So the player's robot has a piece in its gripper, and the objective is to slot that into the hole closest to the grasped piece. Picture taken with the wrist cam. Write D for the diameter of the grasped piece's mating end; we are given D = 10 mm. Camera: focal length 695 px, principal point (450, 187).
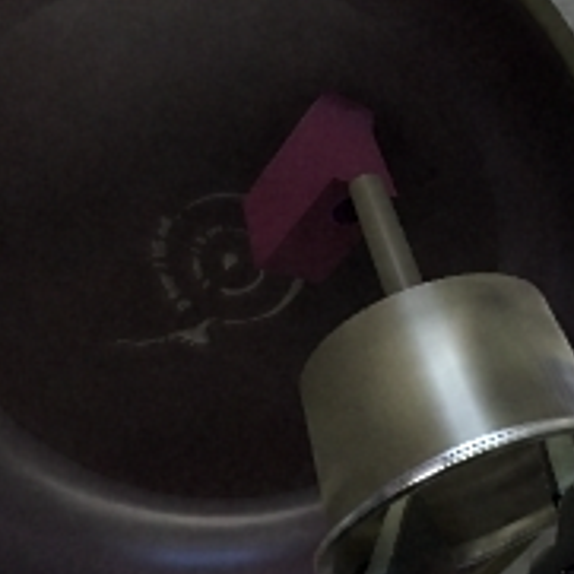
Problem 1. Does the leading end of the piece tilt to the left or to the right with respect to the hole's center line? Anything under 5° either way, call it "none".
none
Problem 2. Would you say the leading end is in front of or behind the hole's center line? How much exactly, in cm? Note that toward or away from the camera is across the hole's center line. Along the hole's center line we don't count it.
in front, 0.89 cm
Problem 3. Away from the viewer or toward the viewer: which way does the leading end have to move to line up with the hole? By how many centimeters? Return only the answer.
away, 0.89 cm
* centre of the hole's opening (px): (351, 210)
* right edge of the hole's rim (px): (370, 204)
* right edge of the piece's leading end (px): (382, 180)
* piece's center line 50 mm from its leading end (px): (420, 332)
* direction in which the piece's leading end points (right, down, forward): [-0.34, -0.70, 0.63]
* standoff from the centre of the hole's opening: 0.06 cm
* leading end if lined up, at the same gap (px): (352, 212)
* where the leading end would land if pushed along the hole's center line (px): (365, 184)
